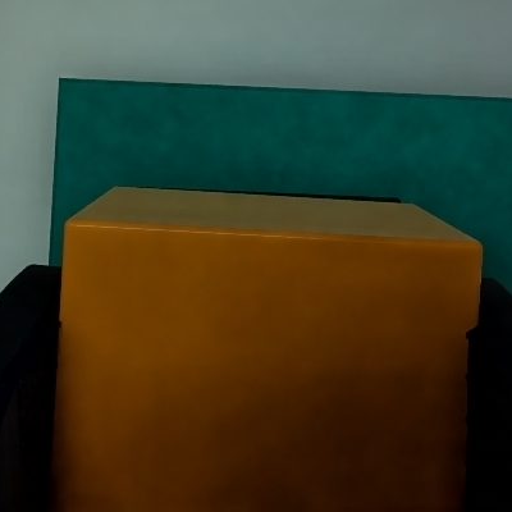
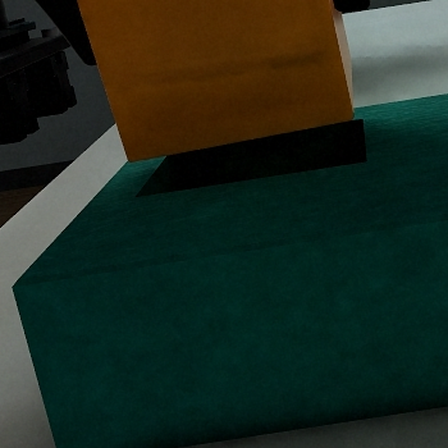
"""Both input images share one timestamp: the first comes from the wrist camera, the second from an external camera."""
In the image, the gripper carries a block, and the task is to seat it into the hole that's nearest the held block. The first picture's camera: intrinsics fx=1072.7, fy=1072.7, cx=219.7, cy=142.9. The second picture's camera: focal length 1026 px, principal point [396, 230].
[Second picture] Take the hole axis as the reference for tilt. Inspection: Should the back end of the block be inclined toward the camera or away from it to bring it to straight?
The back end should be inclined 7° away from the camera.
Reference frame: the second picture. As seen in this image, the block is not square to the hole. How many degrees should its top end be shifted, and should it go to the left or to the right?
3 degrees, to the right
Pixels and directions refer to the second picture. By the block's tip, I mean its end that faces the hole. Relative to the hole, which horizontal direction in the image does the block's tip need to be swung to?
Left
